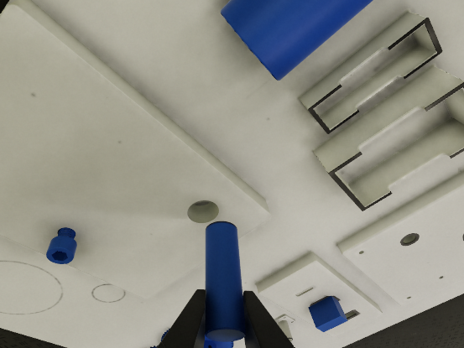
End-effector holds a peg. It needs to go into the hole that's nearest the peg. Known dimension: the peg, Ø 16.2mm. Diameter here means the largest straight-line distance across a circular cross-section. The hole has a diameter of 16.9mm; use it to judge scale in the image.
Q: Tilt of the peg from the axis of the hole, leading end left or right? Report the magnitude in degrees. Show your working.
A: Leading end at (221, 229)
30 mm back along its center line: (223, 287)
If it were straight, that would be at (231, 282)
The difference has a component of 8.7 px left
At about 2.3 px/mm, that's 8.7 / 2.3 = 3.8 mm
Its back end leans asin(3.8 / 30) = 7° that way, so its leading end points right
Answer: Right, 7°

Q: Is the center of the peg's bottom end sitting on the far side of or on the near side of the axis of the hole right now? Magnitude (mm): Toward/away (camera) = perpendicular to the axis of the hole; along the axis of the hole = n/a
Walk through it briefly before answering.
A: Leading end at (221, 229), hole at (203, 212)
Gap along the axis ≈ 12.4 mm
Pushed straight in, it lands at (217, 212)
Its miss has a component of 2.4 px to the far side
Scale that way ≈ 1.32 px/mm
Offset = 2.4 / 1.32 = 1.8 mm
Answer: Far side, 1.8 mm

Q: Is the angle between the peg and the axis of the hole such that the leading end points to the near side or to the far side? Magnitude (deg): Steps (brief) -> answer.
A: If it were straight, the peg would be seen about 49° from end-on
It's seen about 57° from end-on
Its back end leans 57 - 49 = 8° to the far side, so its leading end points to the near side
Answer: Near side, 8°

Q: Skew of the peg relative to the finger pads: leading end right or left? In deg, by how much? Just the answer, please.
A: Left, 2°

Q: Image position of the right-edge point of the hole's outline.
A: (218, 209)

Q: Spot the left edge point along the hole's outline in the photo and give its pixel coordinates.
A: (187, 215)

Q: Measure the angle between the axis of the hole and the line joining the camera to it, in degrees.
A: 46°

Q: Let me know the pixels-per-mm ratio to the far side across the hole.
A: 1.3

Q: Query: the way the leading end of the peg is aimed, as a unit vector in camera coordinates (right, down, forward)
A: [0.01, -0.70, 0.71]

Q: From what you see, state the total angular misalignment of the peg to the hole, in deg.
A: 10°
